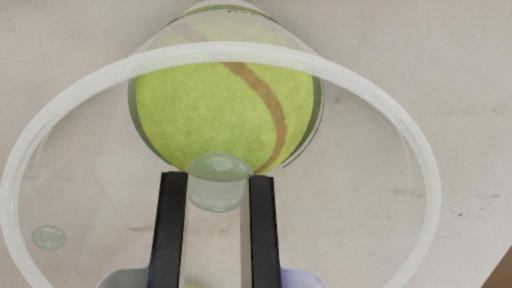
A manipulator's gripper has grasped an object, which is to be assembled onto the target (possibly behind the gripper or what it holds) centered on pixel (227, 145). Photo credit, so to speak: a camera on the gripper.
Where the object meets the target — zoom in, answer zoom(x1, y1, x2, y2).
zoom(150, 110, 260, 220)
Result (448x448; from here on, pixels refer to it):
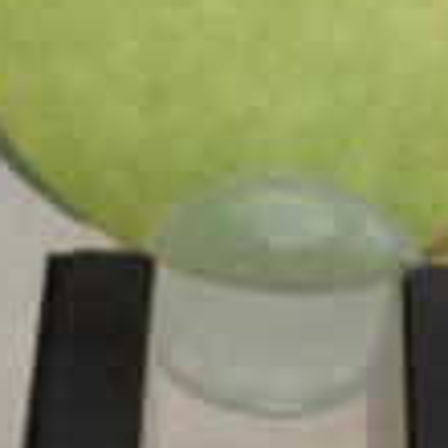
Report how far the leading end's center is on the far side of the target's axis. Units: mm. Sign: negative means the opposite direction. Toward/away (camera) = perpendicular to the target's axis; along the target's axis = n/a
+5
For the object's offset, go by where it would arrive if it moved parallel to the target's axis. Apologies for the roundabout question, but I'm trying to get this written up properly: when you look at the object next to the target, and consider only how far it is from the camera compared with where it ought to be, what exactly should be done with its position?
Move it closer to the camera
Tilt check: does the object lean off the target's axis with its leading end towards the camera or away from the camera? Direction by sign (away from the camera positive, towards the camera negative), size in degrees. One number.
+1
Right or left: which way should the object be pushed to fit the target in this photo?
It should be pushed to the right.
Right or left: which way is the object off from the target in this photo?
It's off to the left.
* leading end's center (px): (279, 272)
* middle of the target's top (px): (316, 146)
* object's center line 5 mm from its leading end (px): (279, 317)
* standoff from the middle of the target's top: 9 mm
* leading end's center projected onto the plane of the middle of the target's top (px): (279, 195)
